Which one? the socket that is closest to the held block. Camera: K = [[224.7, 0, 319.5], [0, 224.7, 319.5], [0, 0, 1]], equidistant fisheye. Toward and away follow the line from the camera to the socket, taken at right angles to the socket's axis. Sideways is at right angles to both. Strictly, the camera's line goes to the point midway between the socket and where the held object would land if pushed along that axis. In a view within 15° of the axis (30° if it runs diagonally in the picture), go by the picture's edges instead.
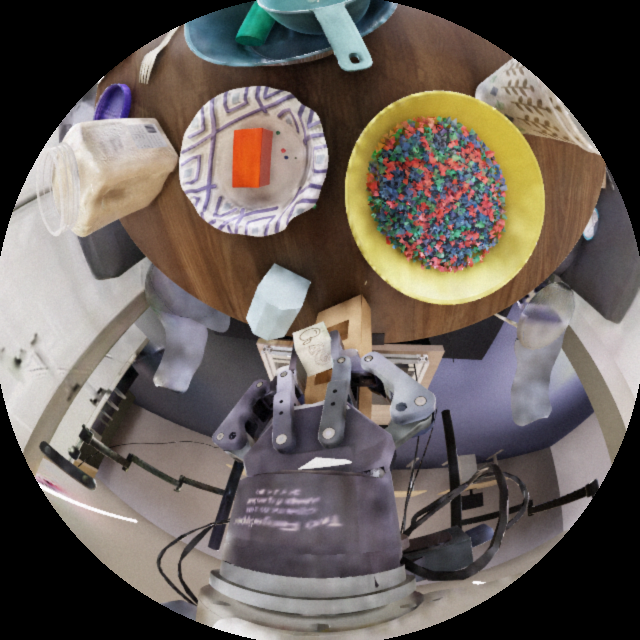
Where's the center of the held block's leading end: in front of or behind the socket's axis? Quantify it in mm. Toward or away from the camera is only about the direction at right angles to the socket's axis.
behind, 1.9 mm
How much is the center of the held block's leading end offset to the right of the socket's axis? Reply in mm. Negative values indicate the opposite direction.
-1.5
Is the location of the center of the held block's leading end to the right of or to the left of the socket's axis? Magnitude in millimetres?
left, 1.5 mm
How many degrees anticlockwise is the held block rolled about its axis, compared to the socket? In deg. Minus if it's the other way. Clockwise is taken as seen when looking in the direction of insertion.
23
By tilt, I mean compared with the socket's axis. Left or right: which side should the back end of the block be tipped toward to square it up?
Left
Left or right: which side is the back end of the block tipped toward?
Right
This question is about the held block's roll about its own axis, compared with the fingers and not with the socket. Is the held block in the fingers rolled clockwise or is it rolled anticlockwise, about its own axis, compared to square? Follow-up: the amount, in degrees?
anticlockwise, 11 degrees
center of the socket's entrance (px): [330, 368]
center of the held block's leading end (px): [321, 361]
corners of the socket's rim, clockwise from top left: [318, 360], [346, 351], [343, 378], [313, 385]
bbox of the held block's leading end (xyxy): [304, 346, 340, 377]
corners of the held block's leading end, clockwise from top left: [304, 357], [333, 346], [340, 365], [308, 377]
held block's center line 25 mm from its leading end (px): [311, 339]
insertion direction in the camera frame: [0.54, 0.70, 0.46]
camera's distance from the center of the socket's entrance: 20.8 cm
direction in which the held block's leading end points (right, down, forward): [0.32, 0.83, 0.46]
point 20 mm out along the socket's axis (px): [318, 355]
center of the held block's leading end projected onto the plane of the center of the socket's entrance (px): [328, 368]
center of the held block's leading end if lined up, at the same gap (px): [323, 360]
